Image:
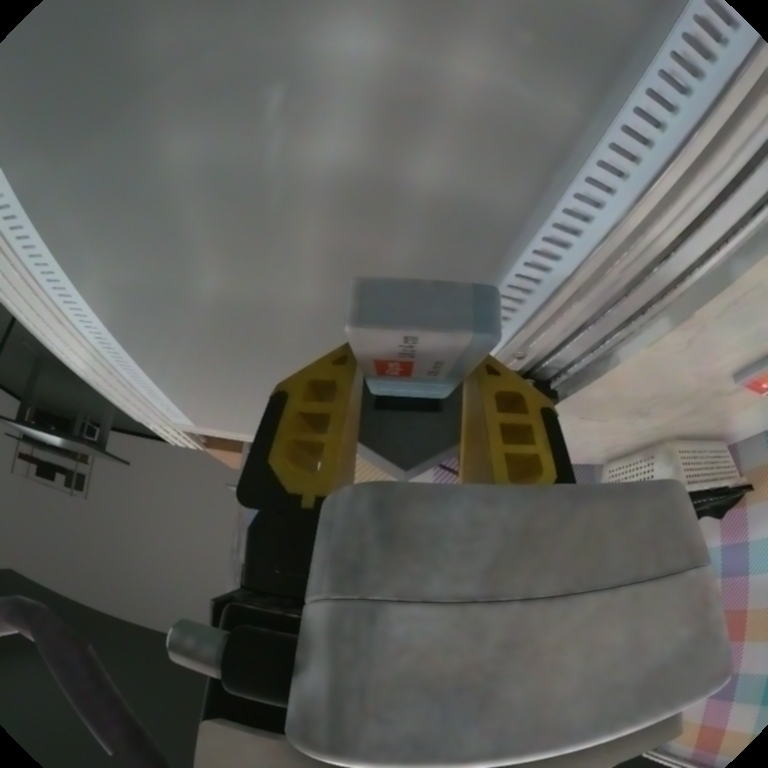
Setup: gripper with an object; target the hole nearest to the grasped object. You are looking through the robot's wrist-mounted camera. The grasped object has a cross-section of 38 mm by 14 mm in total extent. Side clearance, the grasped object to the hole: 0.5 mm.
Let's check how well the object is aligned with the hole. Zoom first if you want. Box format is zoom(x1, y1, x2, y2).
zoom(240, 150, 550, 460)
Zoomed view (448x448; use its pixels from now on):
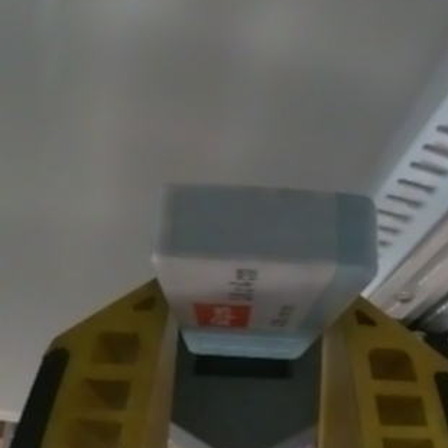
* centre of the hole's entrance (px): (243, 359)
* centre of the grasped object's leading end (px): (245, 336)
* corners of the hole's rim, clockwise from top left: (193, 339), (293, 343), (293, 379), (191, 375)
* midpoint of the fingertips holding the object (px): (252, 286)
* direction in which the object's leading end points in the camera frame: [0.03, 0.18, 0.98]
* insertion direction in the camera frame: [0.02, 0.41, 0.91]
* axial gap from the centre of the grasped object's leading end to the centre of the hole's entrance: 20.2 mm
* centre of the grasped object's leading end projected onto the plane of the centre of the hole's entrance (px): (242, 358)

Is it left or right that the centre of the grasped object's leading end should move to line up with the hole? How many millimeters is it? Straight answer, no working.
right, 0.3 mm

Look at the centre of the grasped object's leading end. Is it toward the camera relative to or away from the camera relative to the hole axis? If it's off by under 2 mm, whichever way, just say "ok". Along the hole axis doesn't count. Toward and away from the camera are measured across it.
ok

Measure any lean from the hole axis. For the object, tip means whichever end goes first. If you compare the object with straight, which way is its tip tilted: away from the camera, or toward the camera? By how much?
Away from the camera, 14 degrees

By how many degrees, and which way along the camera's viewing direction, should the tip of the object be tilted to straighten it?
14° toward the camera
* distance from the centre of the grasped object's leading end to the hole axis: 0.4 mm
